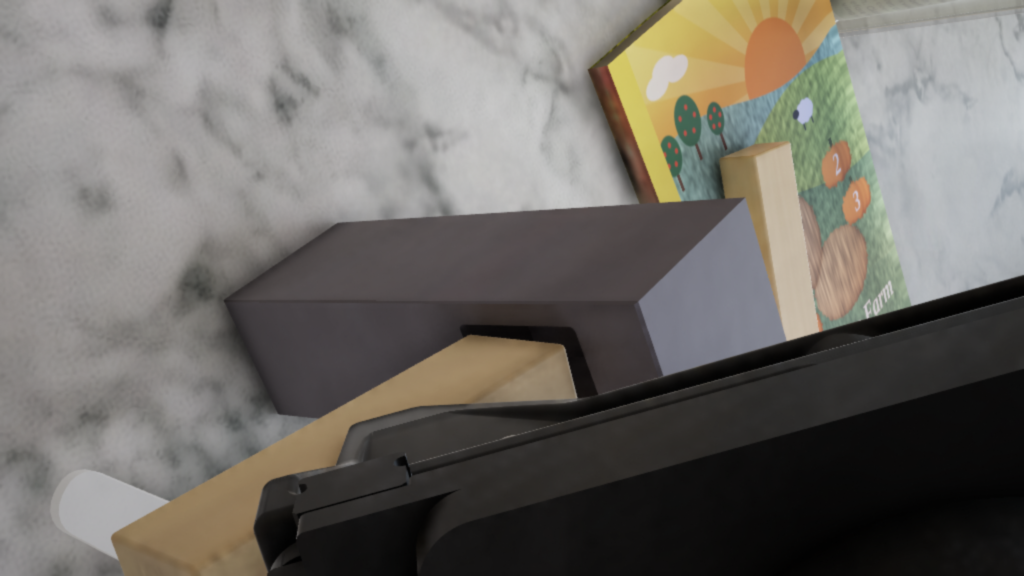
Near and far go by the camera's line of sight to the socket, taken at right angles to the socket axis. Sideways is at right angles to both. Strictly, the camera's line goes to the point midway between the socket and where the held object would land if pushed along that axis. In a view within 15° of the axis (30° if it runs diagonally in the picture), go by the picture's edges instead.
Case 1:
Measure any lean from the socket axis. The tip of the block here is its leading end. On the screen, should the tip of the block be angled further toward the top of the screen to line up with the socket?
Yes
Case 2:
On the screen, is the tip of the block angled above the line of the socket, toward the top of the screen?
No
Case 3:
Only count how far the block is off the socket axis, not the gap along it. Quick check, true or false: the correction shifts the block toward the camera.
False
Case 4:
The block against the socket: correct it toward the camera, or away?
away
